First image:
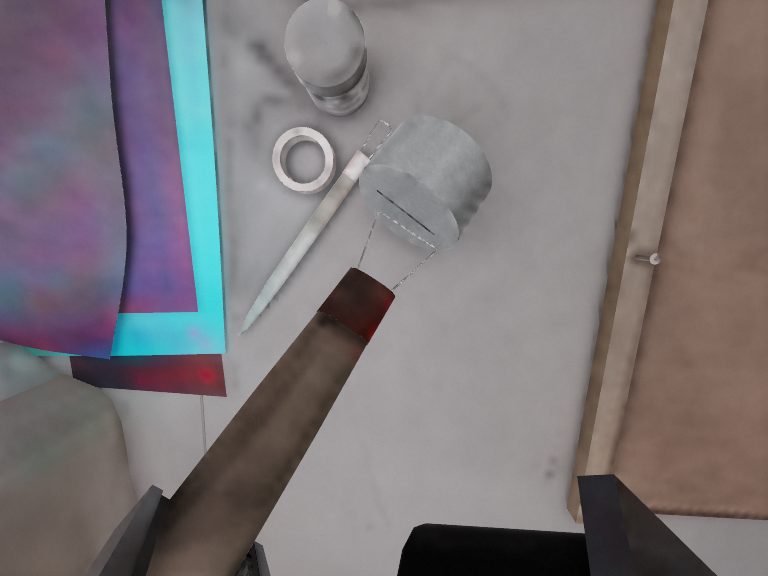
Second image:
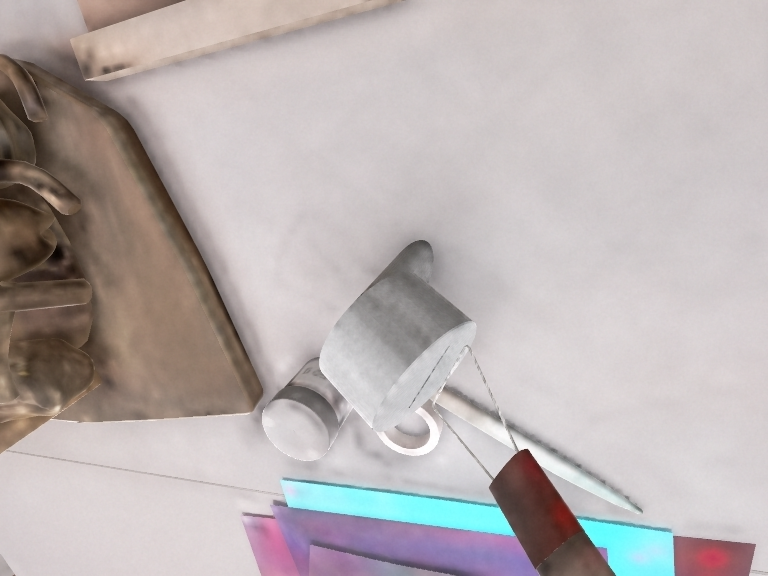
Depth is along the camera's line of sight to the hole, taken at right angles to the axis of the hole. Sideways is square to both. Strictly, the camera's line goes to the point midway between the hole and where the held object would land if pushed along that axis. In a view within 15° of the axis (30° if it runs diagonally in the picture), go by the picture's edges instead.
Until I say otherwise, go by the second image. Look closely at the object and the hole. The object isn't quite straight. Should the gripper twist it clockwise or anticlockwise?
clockwise
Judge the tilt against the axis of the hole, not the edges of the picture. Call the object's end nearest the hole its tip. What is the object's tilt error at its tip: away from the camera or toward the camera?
The tip is off by 19° away from the camera.
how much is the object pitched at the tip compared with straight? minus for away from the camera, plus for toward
-19°
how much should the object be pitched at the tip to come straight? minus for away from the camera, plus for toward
+19°
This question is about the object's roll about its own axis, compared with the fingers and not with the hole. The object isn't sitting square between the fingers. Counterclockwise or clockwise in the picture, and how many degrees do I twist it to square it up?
Clockwise, 17°
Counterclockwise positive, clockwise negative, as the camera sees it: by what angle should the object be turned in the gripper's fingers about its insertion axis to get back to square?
-17°
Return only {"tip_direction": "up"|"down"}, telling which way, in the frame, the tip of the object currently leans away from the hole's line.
{"tip_direction": "up"}
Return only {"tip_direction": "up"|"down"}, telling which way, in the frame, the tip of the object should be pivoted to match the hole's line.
{"tip_direction": "down"}
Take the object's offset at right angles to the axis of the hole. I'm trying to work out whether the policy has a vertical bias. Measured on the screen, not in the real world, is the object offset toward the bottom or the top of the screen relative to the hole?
Top
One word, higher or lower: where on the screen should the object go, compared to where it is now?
lower
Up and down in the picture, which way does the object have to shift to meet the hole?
Down
